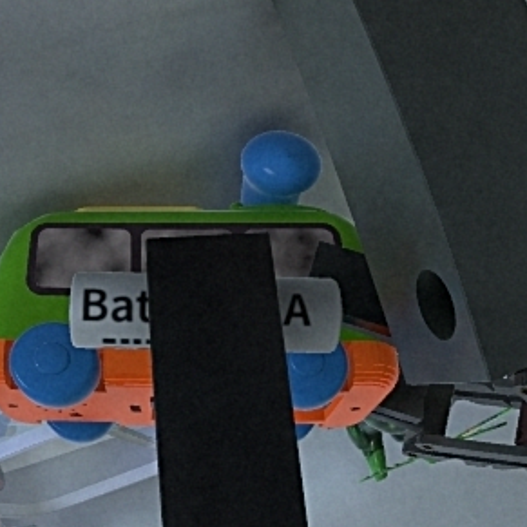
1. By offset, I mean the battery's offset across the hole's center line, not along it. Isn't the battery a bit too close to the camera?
Yes
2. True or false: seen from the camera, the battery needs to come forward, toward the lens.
False
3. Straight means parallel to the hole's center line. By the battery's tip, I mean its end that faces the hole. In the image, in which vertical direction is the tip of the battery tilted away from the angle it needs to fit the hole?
Down
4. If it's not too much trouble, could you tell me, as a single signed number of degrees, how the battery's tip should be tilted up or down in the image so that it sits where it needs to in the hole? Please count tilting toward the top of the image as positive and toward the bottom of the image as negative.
+19°
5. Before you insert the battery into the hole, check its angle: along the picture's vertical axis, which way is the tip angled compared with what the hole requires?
Down
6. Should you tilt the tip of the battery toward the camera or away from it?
away
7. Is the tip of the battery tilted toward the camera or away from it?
toward
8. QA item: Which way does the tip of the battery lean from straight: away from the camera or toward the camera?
The tip leans 5° toward the camera.
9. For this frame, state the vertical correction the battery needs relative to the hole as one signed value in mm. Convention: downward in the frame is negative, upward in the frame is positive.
-3.9 mm
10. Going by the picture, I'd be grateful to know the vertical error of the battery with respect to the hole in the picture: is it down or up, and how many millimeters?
Up, 3.9 mm
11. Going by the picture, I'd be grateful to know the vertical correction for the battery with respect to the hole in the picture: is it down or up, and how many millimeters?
Down, 3.9 mm
